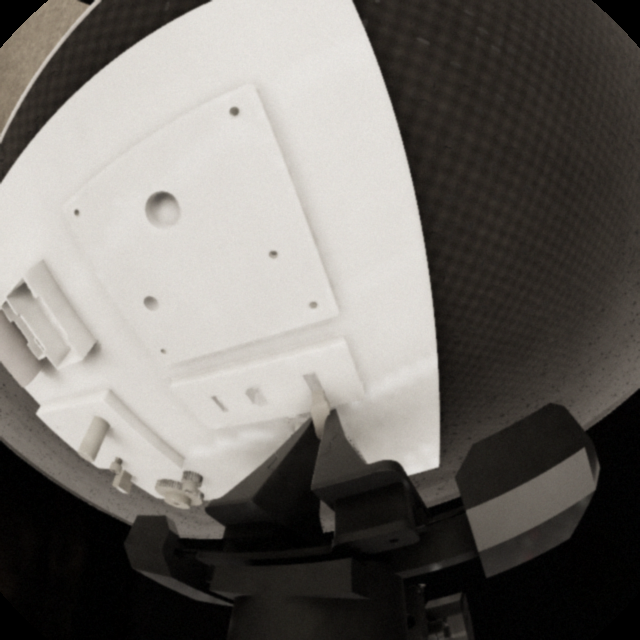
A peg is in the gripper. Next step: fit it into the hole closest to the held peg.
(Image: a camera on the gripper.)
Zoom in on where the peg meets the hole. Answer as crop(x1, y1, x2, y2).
crop(280, 330, 380, 430)
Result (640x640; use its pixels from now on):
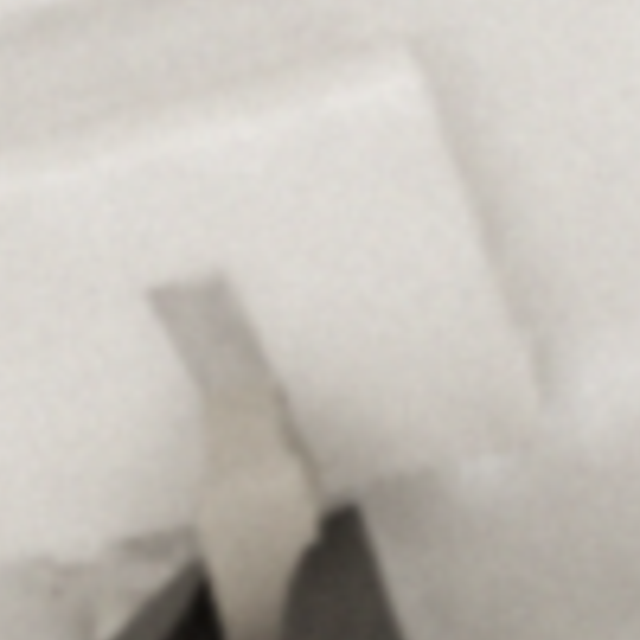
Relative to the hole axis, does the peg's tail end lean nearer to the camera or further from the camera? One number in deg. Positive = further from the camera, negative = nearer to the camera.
+7.2
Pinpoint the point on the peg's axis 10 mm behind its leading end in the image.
(277, 530)
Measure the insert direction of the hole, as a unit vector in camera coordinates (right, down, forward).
[-0.03, -0.57, 0.82]
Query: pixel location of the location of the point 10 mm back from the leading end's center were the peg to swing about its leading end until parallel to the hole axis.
(267, 523)
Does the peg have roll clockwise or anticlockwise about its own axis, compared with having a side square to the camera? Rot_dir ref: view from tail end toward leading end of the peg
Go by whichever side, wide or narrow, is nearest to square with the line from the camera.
Anticlockwise
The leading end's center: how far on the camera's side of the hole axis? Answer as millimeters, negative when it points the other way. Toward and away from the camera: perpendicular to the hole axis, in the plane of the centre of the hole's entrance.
-7.5
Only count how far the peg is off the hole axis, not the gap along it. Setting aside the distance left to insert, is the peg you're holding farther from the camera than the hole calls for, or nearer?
Farther
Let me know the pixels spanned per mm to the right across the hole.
11.1
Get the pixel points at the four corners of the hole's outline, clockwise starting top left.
(142, 290), (224, 270), (291, 407), (215, 425)
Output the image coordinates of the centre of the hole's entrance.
(219, 351)
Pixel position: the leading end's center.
(263, 437)
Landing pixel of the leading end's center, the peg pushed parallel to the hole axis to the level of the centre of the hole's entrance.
(261, 403)
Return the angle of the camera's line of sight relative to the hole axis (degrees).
47.7
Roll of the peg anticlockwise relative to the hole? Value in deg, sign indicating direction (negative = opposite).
-2.0
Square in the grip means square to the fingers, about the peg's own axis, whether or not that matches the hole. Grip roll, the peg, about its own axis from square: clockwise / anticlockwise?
Clockwise
